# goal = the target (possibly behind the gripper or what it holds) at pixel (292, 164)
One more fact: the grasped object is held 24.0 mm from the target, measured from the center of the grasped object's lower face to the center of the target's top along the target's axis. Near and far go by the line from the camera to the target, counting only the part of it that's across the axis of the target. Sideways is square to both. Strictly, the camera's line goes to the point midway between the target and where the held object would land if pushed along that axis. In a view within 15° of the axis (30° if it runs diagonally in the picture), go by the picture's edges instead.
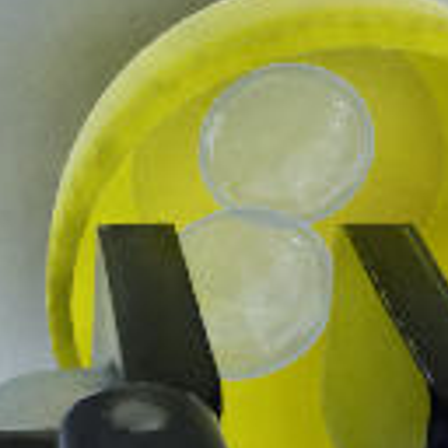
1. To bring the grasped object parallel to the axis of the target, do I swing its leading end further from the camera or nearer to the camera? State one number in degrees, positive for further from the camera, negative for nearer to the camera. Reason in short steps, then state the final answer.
If it were straight, the grasped object would be seen about 28° from end-on
It's seen about 38° from end-on
Its tail end leans 38 - 28 = 10° further from the camera, so its leading end points nearer to the camera
Final answer: 10
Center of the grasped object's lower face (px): (236, 279)
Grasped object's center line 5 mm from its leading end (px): (243, 310)
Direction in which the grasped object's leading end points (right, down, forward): [-0.02, -0.65, 0.76]
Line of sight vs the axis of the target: 25 degrees
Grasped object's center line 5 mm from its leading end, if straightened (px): (242, 302)
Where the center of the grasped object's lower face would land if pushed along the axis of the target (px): (210, 182)
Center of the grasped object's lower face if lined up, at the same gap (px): (328, 260)
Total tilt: 10 degrees
